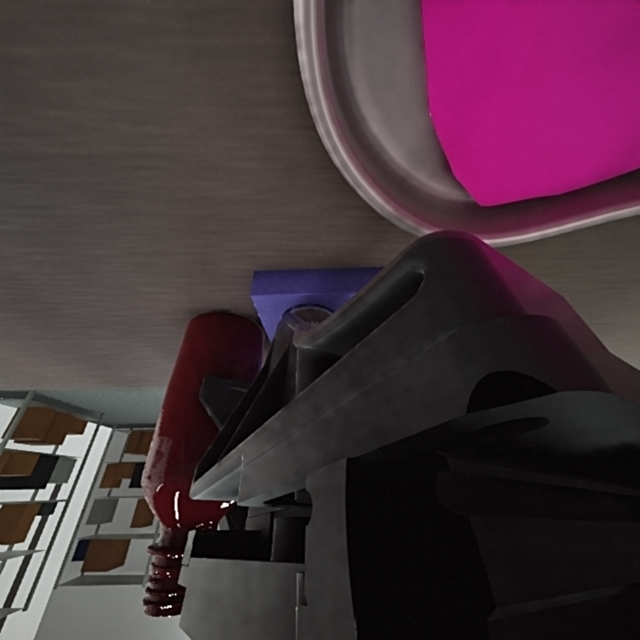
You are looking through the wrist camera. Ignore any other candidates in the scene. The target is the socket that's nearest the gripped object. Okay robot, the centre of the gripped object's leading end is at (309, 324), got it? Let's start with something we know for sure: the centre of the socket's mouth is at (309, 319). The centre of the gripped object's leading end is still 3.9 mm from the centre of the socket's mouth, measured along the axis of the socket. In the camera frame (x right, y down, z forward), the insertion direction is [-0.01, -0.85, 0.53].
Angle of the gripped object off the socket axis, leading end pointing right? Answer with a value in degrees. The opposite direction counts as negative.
-1.1
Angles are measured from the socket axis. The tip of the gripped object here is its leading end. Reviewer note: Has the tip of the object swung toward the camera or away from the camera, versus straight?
The tip has swung 8.2° away from the camera.
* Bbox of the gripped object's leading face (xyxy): [282, 306, 337, 340]
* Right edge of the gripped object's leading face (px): (337, 324)
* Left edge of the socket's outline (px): (282, 319)
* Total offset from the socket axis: 0.6 mm
